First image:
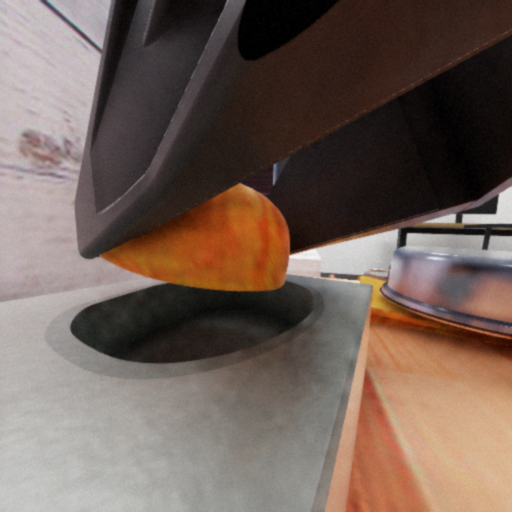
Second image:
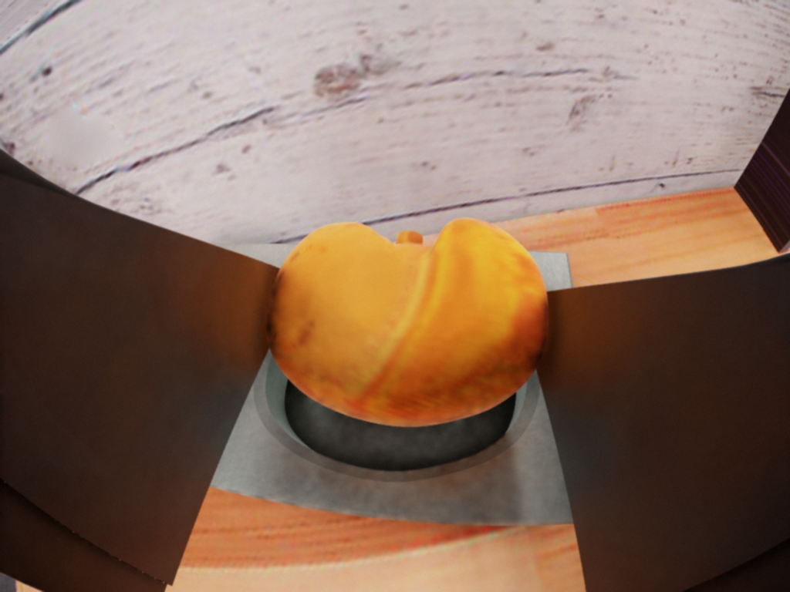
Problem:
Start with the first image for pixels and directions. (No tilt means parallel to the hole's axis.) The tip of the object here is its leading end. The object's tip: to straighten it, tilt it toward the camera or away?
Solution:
Toward, by 3°.
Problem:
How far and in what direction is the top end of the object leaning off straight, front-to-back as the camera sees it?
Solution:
3° toward the camera
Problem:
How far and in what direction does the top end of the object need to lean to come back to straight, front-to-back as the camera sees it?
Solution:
3° away from the camera
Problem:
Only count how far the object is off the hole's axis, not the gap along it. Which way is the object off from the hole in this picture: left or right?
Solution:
left
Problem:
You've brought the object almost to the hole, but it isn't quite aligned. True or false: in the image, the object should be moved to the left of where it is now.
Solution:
False
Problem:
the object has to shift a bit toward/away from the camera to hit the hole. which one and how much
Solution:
toward, 7.7 mm
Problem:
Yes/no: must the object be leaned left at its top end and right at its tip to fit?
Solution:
yes
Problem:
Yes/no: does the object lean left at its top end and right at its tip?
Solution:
no
